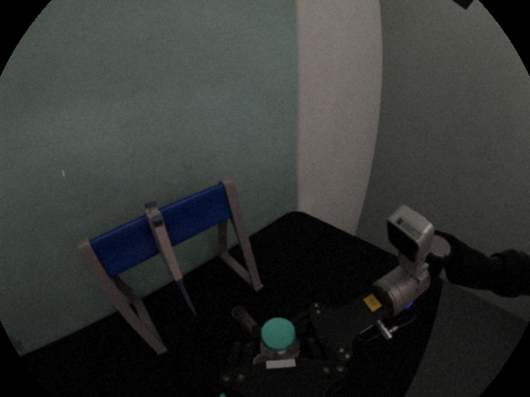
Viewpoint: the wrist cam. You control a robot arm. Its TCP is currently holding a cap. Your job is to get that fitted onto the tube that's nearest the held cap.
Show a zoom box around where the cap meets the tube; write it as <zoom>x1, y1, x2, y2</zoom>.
<zoom>240, 290, 340, 390</zoom>
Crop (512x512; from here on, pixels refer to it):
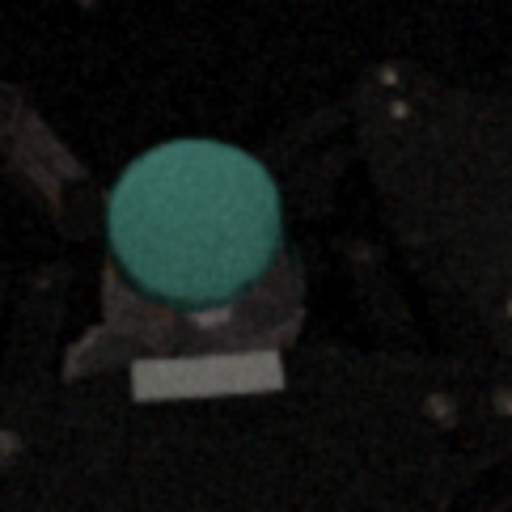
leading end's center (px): (192, 231)
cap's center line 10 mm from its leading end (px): (194, 222)
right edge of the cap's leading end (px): (280, 241)
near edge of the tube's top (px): (233, 341)
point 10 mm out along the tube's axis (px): (245, 267)
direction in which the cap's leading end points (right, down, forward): [0.03, 0.76, 0.65]

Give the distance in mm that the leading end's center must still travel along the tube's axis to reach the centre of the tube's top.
Can't tell exactly at this size: probably 8 to 33 mm. A closer look would settle it.
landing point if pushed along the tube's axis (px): (190, 264)

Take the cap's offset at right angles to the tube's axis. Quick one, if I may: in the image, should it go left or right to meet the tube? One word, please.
right

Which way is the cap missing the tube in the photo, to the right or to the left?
It's missing it to the left.

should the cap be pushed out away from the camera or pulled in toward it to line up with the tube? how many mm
pulled in toward the camera, 3 mm

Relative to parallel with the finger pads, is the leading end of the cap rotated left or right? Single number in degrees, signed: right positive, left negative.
1.3

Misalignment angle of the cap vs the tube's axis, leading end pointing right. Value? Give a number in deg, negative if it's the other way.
-1.3
